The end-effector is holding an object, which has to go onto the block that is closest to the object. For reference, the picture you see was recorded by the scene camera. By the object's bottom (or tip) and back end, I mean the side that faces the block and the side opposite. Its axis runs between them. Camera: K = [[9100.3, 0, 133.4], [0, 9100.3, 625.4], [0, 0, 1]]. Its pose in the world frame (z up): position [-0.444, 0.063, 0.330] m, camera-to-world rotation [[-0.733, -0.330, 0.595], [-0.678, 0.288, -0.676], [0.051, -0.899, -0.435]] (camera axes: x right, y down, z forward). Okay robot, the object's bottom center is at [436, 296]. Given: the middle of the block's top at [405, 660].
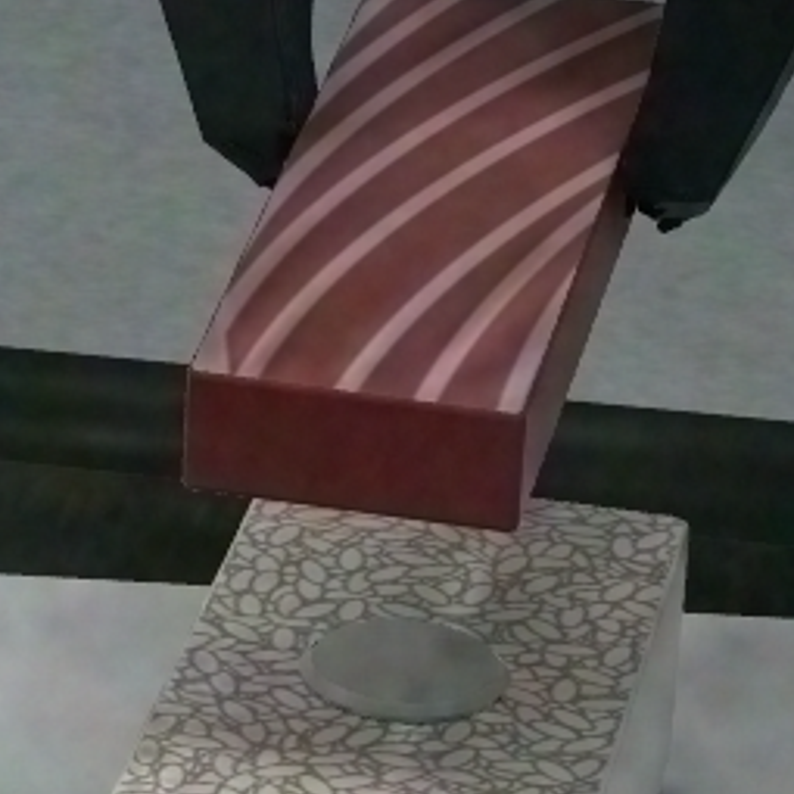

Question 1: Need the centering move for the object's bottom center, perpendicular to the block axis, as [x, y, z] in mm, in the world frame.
[-5.9, 7.7, 0.0]

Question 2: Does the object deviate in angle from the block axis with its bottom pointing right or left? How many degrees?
right, 0.7°

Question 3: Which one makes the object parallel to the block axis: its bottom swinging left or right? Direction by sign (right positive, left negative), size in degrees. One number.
-0.7

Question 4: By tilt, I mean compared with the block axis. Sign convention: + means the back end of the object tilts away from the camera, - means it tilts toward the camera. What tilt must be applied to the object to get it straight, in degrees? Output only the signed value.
+1.6

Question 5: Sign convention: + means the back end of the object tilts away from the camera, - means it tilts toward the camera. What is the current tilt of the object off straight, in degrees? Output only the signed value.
-1.6

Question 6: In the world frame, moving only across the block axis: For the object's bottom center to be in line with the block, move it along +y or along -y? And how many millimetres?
+y, 7.7 mm

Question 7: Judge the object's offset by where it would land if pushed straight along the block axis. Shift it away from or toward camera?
Toward

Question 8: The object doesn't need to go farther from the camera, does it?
No, it doesn't.
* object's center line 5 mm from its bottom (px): [440, 236]
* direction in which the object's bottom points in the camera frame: [-0.04, 0.89, 0.46]
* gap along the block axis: 25.9 mm
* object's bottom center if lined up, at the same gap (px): [428, 348]
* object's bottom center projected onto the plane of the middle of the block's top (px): [414, 606]
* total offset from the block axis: 9.6 mm
